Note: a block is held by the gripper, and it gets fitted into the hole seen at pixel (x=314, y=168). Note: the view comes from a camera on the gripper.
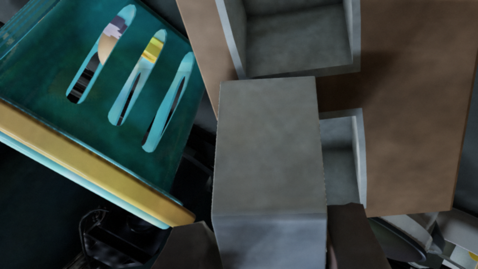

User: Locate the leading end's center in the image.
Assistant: [271, 129]

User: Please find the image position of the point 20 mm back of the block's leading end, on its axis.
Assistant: [272, 196]

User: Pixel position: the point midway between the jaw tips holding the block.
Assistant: [273, 205]

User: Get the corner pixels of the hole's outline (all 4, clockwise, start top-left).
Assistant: [257, 127], [357, 115], [362, 204], [279, 211]

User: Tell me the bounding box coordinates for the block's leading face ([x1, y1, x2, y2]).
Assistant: [220, 72, 314, 175]

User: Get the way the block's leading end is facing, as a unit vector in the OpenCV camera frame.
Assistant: [0.03, -0.76, 0.65]

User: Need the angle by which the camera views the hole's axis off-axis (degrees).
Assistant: 54

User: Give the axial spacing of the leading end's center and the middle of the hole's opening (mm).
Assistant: 2.7

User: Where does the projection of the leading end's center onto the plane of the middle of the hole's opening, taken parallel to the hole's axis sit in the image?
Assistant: [271, 121]

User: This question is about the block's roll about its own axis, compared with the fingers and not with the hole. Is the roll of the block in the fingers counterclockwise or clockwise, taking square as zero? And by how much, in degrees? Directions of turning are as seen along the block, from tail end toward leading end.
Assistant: 1° counterclockwise

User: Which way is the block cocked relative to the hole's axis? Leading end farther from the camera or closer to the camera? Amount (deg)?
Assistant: 0°

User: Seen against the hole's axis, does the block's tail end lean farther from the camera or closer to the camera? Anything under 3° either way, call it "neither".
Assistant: neither

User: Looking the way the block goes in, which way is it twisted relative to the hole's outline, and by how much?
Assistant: Clockwise, 5°

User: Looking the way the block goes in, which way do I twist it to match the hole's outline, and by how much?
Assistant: Counterclockwise, 5°

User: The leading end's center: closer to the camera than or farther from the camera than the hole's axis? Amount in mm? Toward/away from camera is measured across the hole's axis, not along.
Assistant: 21.1 mm closer

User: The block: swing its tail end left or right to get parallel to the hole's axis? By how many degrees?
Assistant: 0°

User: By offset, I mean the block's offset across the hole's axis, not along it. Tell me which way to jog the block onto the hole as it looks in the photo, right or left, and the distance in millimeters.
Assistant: Right, 10.5 millimeters
